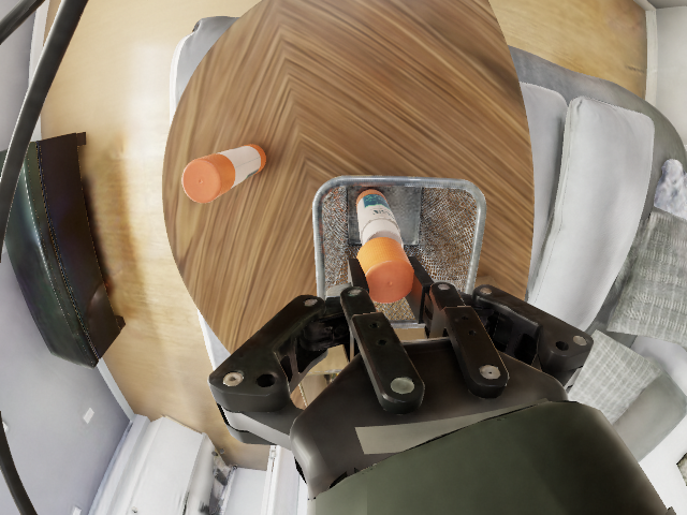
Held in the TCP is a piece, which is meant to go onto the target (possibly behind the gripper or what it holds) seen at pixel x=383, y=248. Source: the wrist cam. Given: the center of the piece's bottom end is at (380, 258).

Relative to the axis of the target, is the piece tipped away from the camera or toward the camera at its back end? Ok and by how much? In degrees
away, 6°
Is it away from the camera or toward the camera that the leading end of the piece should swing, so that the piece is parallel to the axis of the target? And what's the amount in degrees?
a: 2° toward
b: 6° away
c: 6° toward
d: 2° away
b
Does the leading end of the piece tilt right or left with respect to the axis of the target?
left
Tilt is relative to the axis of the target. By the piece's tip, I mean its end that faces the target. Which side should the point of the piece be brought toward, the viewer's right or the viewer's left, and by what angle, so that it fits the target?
The viewer's right, 3°
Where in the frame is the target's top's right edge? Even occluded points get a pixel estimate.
(403, 243)
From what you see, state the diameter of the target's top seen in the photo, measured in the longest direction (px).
40 px
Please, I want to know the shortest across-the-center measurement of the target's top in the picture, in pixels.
36 px
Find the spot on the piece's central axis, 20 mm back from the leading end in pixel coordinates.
(387, 278)
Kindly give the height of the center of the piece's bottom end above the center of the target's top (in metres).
0.0106 m
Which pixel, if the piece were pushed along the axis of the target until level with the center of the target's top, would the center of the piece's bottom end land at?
(378, 251)
